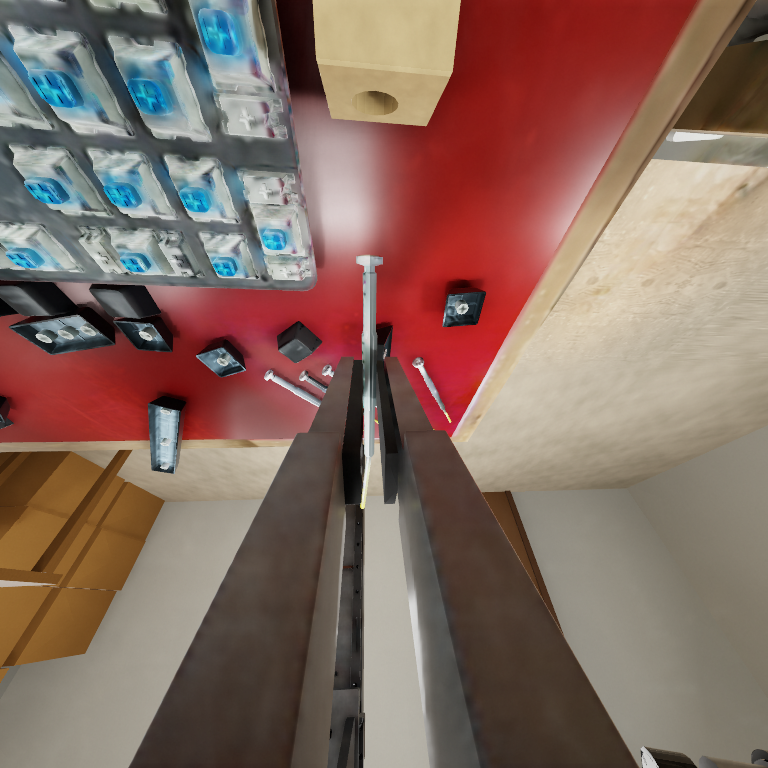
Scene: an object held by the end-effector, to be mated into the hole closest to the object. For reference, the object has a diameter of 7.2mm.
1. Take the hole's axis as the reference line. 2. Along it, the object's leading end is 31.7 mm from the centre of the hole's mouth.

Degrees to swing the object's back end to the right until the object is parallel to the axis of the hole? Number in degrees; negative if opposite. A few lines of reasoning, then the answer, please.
Leading end at (369, 255)
50 mm back along its center line: (367, 416)
If it were straight, that would be at (368, 412)
The difference has a component of 0.9 px to the left
At about 2.84 px/mm, that's 0.9 / 2.84 = 0.3 mm
Its back end leans asin(0.3 / 50) = 0° that way
So: 0

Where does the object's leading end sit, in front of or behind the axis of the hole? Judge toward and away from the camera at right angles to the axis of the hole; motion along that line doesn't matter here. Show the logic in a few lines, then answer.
Leading end at (369, 255), hole at (375, 104)
Gap along the axis ≈ 31.7 mm
Pushed straight in, it lands at (371, 81)
Its miss has a component of 22.5 px toward the viewer
Scale that way ≈ 2.54 px/mm
Offset = 22.5 / 2.54 = 8.9 mm
So: in front

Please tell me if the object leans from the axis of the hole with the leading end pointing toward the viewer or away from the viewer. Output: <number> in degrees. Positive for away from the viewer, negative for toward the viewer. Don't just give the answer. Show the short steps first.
If it were straight, the object would be seen about 91° from end-on
It's seen about 88° from end-on
Its back end leans 91 - 88 = 3° toward the viewer, so its leading end points away from the viewer
So: 3

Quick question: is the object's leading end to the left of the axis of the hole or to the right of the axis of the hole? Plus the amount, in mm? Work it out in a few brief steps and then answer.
Leading end at (369, 255), hole at (375, 104)
Gap along the axis ≈ 31.7 mm
Pushed straight in, it lands at (371, 81)
Its miss has a component of 3.8 px to the left
Scale that way ≈ 4.55 px/mm
Offset = 3.8 / 4.55 = 0.8 mm
So: 0.8 mm left
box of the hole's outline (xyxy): [351, 90, 398, 115]
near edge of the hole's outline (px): (375, 90)
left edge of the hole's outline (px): (351, 102)
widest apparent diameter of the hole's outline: 47 px
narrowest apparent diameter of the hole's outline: 25 px
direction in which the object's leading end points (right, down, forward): [0.04, -0.90, -0.42]
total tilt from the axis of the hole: 3 degrees
